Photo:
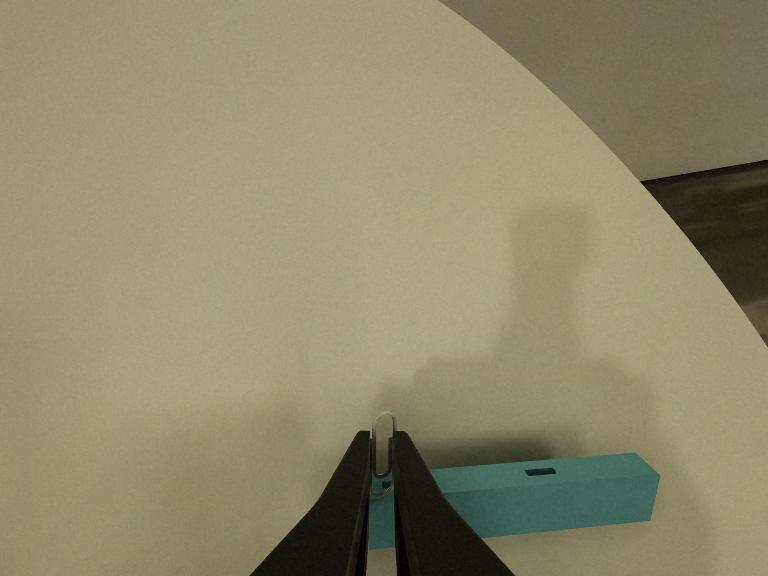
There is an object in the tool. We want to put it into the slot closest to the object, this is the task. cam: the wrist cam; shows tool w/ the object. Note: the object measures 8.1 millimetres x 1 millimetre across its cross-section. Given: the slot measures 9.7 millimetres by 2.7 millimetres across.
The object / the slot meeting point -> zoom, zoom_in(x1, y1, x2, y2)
zoom_in(280, 360, 460, 540)
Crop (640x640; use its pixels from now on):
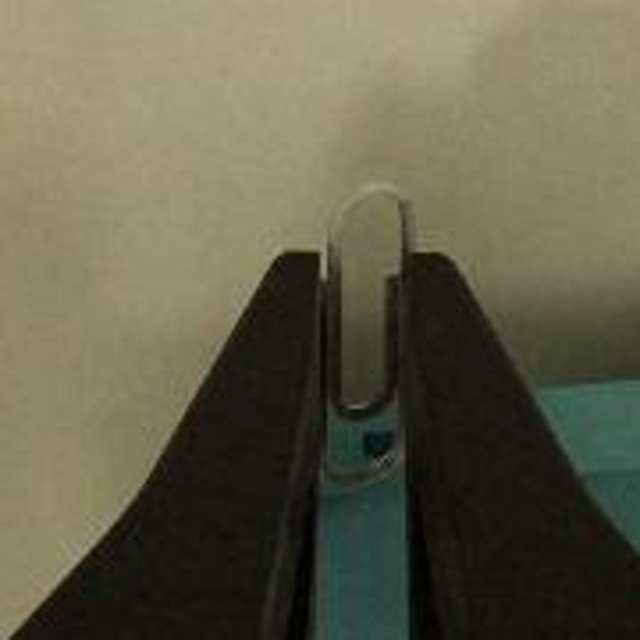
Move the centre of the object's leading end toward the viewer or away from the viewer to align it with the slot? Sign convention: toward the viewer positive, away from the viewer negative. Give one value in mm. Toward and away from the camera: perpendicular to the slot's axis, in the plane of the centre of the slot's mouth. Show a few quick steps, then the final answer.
Leading end at (362, 484), slot at (419, 441)
Gap along the axis ≈ 1.2 mm
Pushed straight in, it lands at (362, 496)
Its miss has a component of 56.7 px toward the viewer
Scale that way ≈ 9.34 px/mm
Offset = 56.7 / 9.34 = 6.1 mm
=> -6.1
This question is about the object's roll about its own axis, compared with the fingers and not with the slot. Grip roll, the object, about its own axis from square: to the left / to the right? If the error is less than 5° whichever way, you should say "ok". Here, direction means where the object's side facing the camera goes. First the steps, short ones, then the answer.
Across its leading end, its midline runs from (327, 494) to (396, 475)
Square in the fingers, that would run from (326, 484) to (398, 484)
So it's rolled about 18° to the right
=> right
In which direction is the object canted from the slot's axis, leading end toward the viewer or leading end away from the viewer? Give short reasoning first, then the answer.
If it were straight, the object would be seen about 46° from end-on
It's seen about 41° from end-on
Its tail end leans 46 - 41 = 5° toward the viewer, so its leading end points away from the viewer
=> away
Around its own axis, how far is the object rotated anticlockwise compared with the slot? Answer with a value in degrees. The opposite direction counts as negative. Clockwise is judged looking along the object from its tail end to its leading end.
12
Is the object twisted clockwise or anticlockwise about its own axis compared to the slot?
anticlockwise
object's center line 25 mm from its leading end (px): (364, 230)
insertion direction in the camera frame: [0.00, 0.96, 0.27]
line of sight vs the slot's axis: 48°
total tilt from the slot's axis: 5°
